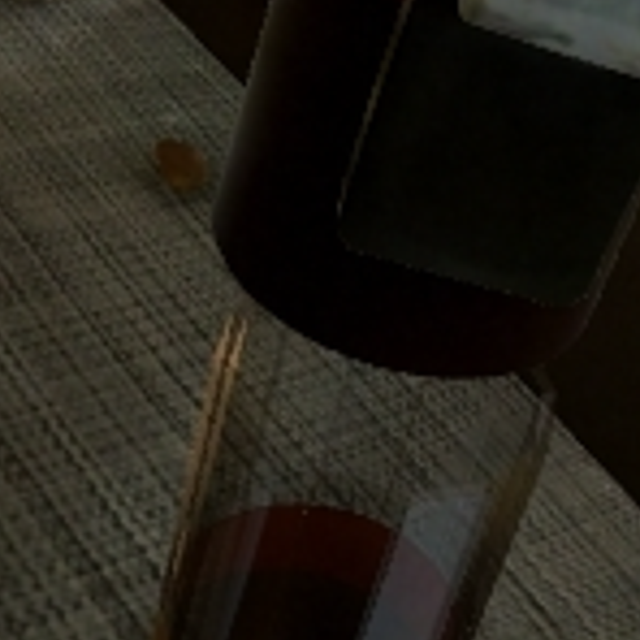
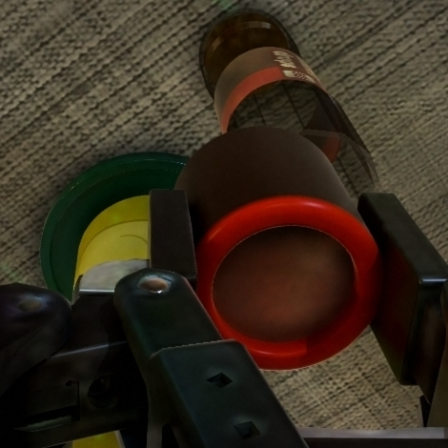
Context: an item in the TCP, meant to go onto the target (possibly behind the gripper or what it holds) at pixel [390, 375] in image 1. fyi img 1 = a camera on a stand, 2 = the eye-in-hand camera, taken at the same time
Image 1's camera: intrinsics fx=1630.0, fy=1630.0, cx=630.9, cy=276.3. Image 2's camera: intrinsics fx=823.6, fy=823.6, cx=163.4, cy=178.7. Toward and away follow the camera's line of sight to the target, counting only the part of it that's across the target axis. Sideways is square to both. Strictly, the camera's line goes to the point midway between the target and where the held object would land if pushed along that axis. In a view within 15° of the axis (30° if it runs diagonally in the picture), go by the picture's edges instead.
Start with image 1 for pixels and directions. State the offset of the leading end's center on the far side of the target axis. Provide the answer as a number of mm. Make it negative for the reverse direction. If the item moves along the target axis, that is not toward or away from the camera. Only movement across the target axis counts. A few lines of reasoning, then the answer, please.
Image 1: leading end at [407, 250], target at [390, 375]
Image 2: leading end at [255, 205], target at [309, 194]
Let g be the gap along the axis, d the offset away from image 1's camera, and s the offset to the right in image 1
s ≈ -1.9 mm
In image 1 it looks 12.4 mm out along the axis: 0.76 g + 0.65 d + 0.01 s = 12.4
In image 2 it looks -2.2 mm out along the axis: 0.49 g - 0.48 d - 0.73 s = -2.2
Solving: g = 5.3 mm, d = 12.9 mm
=> 12.9
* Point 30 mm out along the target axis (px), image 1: [470, 117]
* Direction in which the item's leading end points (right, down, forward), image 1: [-0.33, 0.76, 0.56]
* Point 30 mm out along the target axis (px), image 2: [337, 262]
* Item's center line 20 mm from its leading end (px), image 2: [268, 249]
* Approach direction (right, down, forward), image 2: [-0.03, -0.44, 0.90]
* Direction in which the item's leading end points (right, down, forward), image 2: [-0.02, -0.42, 0.91]
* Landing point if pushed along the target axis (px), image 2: [252, 194]
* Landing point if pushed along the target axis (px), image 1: [395, 289]
